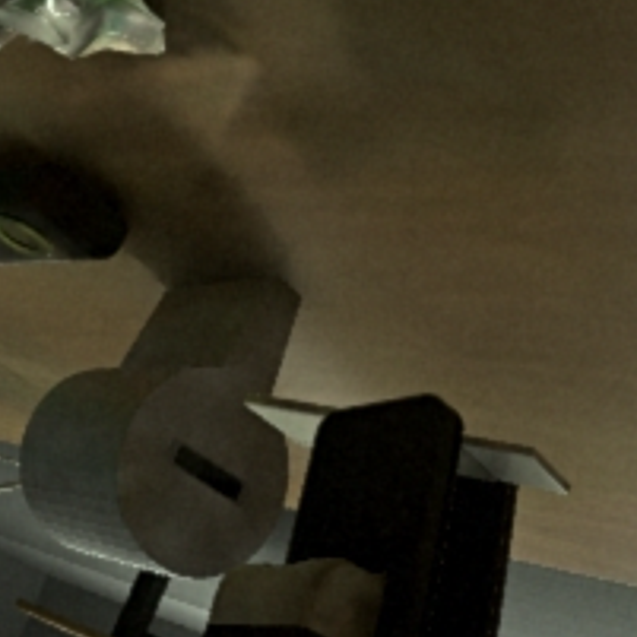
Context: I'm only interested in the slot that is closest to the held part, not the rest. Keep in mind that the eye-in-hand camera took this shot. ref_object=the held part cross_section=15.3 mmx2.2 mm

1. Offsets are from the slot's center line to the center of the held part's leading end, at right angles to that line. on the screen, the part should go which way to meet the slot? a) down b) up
a

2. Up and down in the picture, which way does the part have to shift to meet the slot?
Down

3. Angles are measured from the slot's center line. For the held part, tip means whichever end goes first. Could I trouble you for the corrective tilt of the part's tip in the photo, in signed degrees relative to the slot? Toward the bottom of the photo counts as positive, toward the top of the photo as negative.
+5°

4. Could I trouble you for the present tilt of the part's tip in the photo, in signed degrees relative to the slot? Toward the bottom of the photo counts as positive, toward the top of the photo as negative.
-5°

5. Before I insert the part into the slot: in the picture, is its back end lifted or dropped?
Dropped

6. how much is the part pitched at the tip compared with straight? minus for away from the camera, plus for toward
+2°

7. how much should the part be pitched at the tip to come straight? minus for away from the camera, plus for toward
-2°

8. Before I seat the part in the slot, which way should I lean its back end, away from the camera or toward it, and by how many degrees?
Toward the camera, by 2 degrees.

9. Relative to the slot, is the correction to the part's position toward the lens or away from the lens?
Away from the lens

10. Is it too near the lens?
Yes

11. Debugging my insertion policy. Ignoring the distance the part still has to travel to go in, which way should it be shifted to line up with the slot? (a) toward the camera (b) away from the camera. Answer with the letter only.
b
